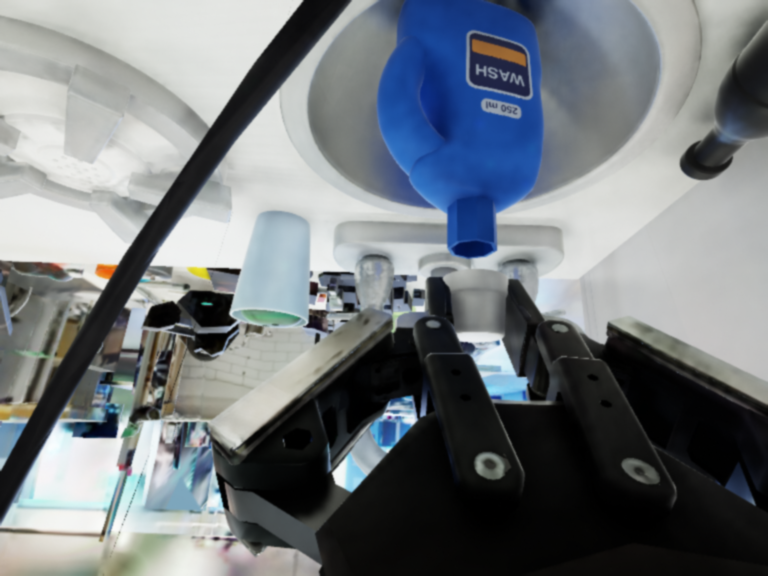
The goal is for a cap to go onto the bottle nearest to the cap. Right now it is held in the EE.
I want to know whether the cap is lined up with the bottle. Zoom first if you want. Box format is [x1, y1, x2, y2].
[400, 210, 560, 370]
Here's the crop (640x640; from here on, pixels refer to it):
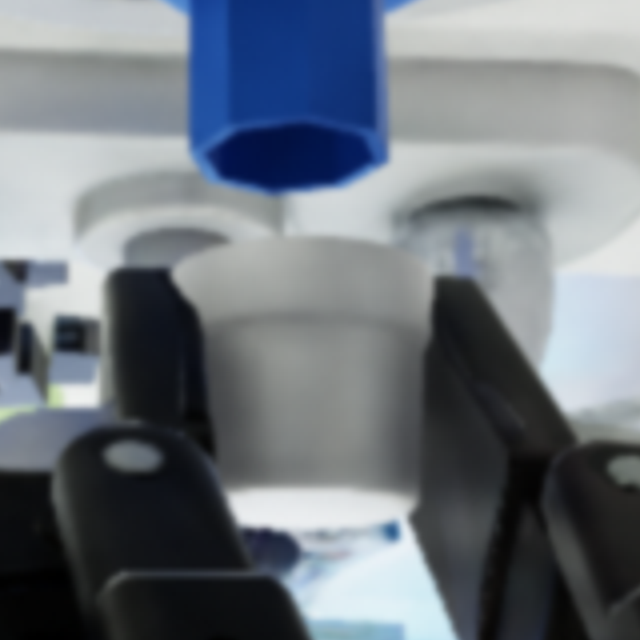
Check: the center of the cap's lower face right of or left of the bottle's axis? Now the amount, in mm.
right, 0.6 mm
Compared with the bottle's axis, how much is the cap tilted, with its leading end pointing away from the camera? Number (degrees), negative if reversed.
-1
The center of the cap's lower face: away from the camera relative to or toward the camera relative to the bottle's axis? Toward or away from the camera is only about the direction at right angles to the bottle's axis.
toward
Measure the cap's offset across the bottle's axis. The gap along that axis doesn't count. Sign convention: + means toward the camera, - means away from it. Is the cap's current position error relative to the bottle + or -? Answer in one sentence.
The error is +.
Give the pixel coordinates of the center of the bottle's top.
(288, 158)
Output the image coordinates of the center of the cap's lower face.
(297, 279)
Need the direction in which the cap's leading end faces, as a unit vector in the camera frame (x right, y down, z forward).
[0.05, -0.95, 0.31]
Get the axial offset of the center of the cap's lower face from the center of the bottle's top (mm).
13.6 mm
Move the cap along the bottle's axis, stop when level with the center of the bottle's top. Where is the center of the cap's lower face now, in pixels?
(294, 151)
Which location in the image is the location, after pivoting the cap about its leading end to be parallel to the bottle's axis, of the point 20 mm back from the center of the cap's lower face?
(302, 478)
